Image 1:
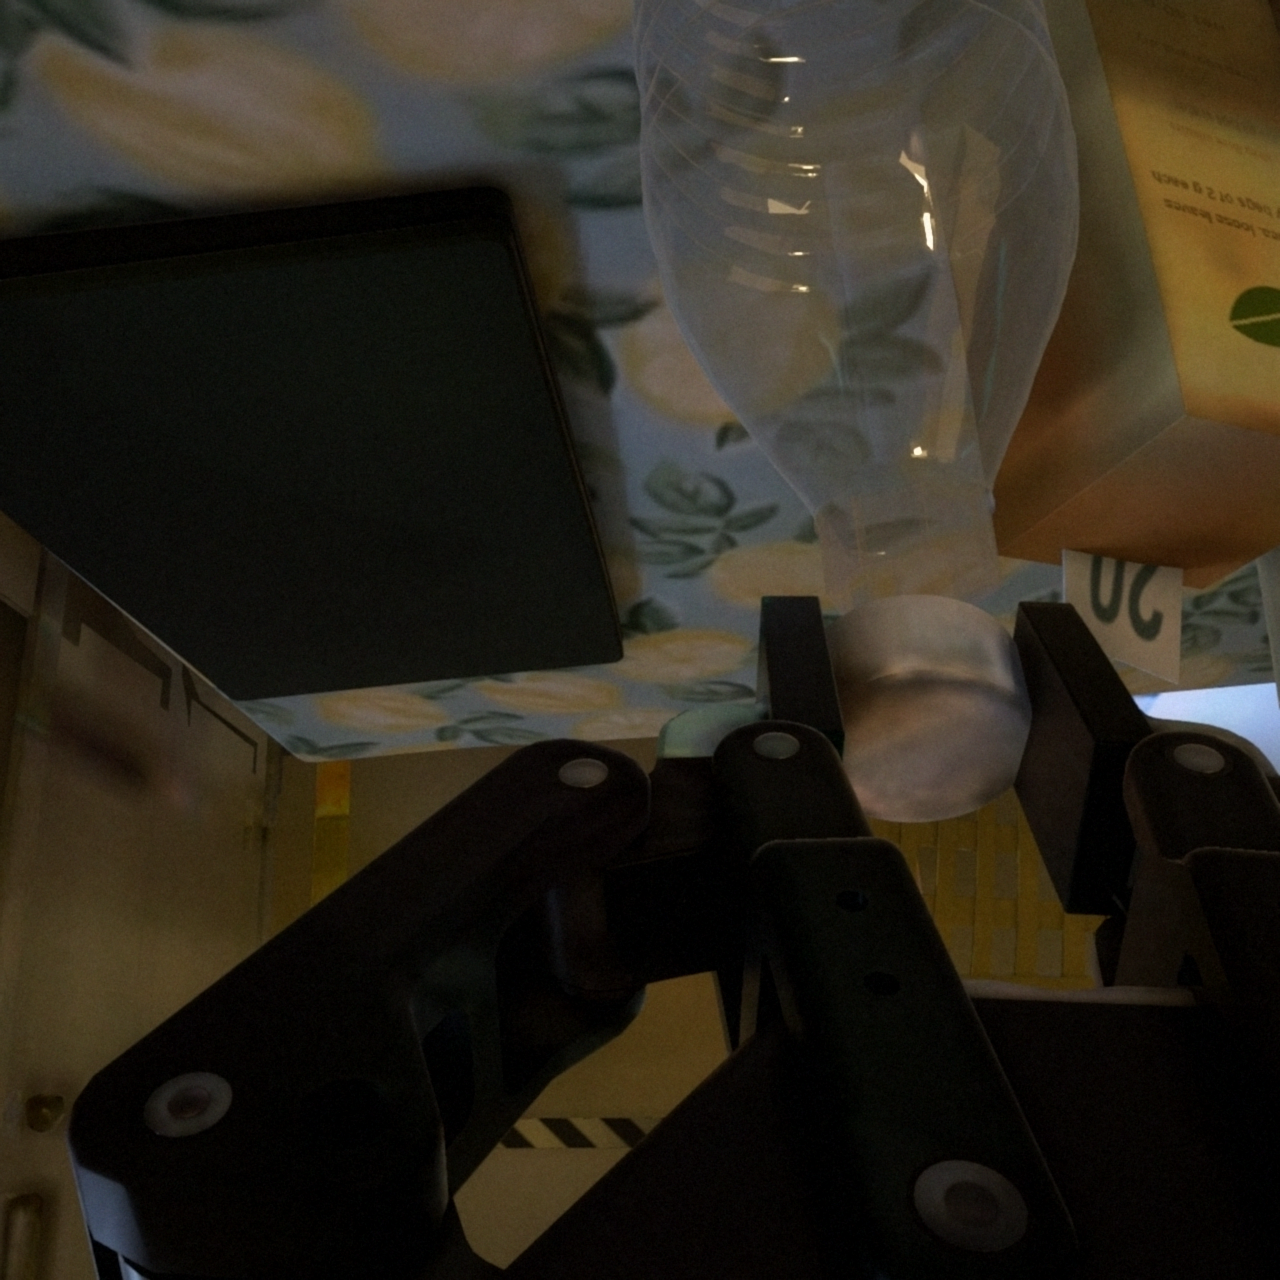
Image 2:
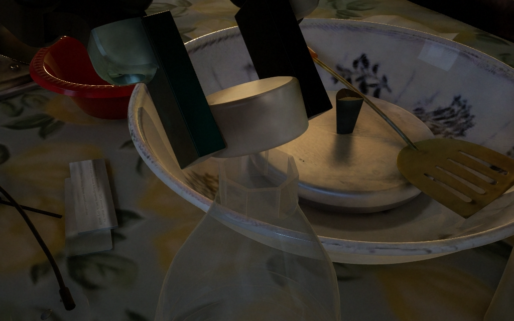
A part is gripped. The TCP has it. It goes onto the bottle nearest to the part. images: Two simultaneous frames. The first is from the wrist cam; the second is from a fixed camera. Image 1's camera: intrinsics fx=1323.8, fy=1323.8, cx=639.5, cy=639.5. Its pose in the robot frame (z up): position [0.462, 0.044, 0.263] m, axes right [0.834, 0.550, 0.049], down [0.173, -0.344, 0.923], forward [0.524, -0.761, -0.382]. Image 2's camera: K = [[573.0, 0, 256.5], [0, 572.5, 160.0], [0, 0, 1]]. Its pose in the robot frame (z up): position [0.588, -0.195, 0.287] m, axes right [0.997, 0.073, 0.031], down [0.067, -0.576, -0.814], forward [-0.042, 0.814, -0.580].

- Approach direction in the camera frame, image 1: [-0.05, -0.92, 0.38]
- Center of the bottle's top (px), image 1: (914, 590)
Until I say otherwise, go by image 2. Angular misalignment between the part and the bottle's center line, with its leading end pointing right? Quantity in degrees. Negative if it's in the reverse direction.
17
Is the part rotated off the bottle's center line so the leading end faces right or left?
Right
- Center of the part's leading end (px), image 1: (908, 672)
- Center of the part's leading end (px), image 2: (257, 140)
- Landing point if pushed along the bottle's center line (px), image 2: (256, 172)
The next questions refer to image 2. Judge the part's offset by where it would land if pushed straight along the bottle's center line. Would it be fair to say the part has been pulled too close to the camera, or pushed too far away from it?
pulled
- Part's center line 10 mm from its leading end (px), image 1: (916, 728)
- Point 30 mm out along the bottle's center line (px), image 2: (261, 70)
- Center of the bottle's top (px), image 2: (258, 167)
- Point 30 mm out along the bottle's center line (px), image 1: (945, 812)
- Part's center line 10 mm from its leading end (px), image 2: (247, 104)
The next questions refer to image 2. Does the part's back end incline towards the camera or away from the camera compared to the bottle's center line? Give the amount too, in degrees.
19 degrees away
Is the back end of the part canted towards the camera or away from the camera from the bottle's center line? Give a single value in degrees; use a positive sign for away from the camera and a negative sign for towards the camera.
19
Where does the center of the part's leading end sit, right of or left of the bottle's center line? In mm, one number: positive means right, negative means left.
0
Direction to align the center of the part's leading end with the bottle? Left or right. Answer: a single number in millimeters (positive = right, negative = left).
0
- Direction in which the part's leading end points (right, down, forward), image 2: [0.26, 0.93, 0.26]
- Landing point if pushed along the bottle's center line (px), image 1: (898, 597)
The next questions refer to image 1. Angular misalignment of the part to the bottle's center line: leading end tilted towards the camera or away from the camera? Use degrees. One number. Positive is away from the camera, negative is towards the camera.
26
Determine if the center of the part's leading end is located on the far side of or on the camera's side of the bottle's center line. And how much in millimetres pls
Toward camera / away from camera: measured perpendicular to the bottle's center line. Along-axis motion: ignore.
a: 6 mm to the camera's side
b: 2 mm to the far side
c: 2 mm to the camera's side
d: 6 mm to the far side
b
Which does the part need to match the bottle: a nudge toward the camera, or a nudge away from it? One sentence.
It needs a nudge toward the camera.
